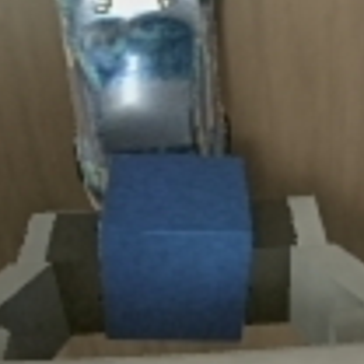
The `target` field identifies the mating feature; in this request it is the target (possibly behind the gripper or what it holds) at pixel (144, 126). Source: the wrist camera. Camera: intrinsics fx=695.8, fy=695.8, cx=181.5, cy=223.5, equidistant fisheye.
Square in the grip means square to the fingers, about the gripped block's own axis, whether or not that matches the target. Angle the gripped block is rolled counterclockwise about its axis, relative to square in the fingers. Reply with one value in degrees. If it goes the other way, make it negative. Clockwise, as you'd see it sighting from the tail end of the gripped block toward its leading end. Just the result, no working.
-6
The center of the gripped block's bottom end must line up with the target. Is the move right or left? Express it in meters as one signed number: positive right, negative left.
-0.0065
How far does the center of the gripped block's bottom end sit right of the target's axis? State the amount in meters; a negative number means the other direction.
+0.0065
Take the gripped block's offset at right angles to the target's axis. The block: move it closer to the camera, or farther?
Closer
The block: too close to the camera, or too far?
Too far
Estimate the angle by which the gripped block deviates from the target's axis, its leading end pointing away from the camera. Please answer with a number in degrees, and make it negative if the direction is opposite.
0
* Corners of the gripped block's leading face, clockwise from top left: (110, 152), (242, 155), (234, 257), (115, 256)
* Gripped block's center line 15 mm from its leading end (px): (175, 255)
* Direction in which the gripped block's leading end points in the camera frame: [0.00, -0.59, 0.81]
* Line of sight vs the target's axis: 28°
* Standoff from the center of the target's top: 0.0030 m
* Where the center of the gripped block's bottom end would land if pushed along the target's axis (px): (175, 199)
